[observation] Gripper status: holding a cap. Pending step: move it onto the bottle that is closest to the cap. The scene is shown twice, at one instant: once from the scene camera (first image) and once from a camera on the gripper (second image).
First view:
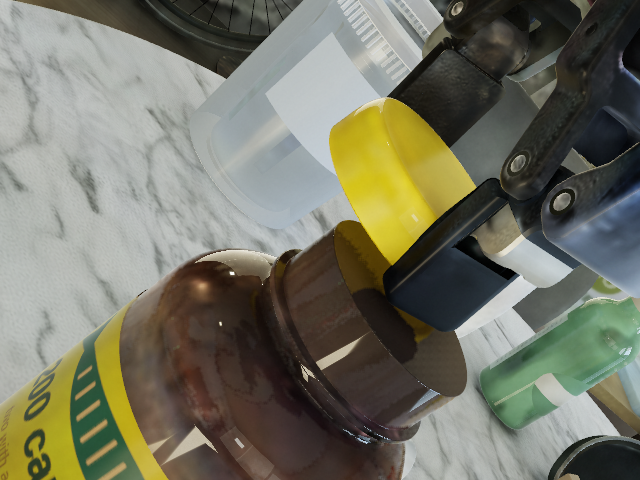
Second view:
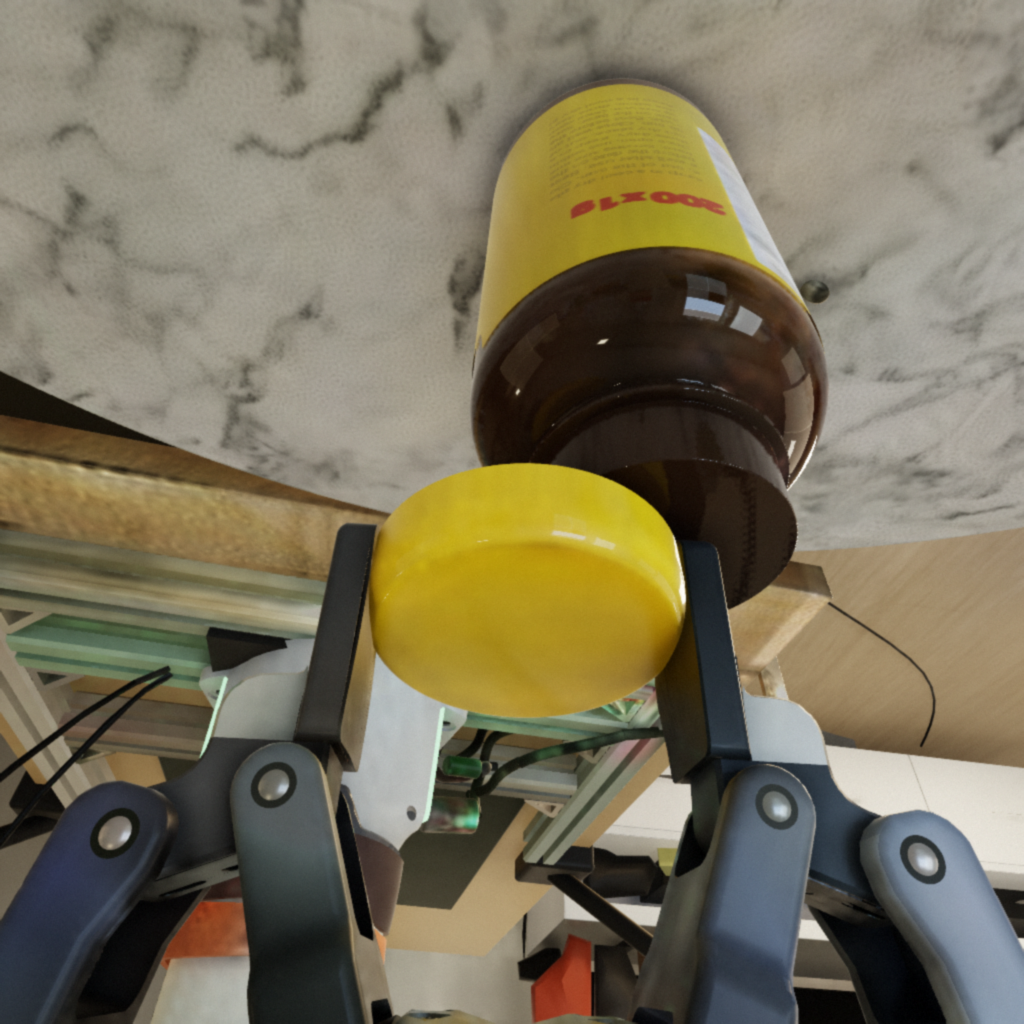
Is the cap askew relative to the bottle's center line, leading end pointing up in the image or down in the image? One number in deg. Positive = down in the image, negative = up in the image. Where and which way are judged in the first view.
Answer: -2.2
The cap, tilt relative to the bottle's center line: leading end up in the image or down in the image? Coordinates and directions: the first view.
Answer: up
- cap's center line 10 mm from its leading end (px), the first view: (431, 195)
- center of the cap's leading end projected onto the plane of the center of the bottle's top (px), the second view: (525, 551)
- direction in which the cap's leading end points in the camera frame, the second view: [0.02, -0.71, 0.71]
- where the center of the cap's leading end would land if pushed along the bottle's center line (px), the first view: (381, 230)
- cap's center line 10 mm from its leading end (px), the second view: (524, 620)
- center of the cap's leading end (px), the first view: (399, 217)
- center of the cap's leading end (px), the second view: (524, 576)
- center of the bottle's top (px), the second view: (662, 554)
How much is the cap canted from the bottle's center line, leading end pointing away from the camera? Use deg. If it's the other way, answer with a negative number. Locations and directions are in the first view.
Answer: -0.7
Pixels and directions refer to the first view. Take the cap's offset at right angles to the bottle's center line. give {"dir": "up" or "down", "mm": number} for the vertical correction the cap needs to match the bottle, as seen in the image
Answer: {"dir": "down", "mm": 17.7}
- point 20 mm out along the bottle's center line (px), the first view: (470, 258)
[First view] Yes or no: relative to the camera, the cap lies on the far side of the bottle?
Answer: Yes
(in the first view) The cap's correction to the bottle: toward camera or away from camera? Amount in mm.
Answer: Toward camera, 19.2 mm.
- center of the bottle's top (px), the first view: (402, 305)
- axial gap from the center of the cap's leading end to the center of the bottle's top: 5.9 mm
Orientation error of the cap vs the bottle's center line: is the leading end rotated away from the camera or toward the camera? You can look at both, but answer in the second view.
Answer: away
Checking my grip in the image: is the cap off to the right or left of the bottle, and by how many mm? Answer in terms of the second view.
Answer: Left, 26.0 mm
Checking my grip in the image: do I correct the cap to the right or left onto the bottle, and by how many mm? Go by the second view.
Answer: Right, 26.0 mm
